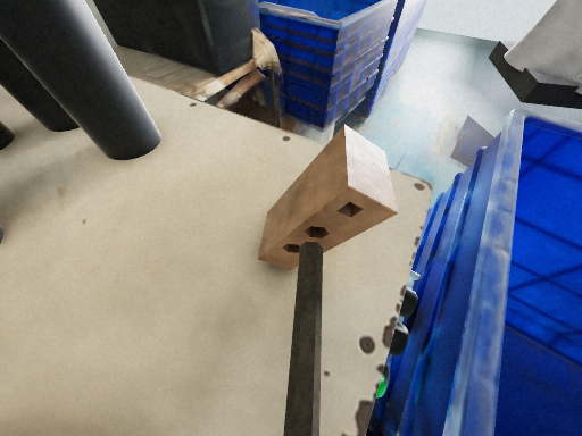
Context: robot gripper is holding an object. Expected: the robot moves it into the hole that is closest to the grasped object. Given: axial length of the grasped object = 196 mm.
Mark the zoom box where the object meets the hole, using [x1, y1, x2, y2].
[250, 200, 390, 340]
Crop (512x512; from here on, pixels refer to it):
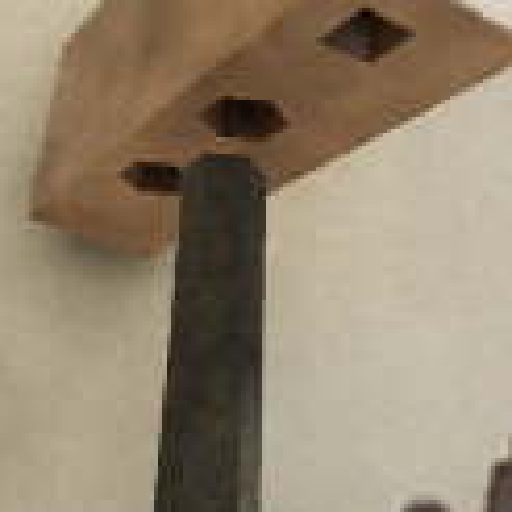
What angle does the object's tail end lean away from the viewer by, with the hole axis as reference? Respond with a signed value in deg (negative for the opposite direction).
-1
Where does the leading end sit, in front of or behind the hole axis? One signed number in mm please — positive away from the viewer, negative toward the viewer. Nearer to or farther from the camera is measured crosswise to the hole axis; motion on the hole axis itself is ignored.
-8.2
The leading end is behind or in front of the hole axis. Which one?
in front
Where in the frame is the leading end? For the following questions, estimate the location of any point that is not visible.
[225, 172]
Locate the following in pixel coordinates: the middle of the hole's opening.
[243, 119]
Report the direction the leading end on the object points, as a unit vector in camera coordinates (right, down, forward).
[0.10, -0.81, 0.57]
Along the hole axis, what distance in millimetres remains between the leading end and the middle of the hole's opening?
12.5 mm
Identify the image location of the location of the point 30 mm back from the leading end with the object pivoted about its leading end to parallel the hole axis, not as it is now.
[208, 440]
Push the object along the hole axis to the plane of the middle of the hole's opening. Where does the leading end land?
[230, 86]
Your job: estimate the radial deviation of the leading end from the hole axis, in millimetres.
8.4 mm
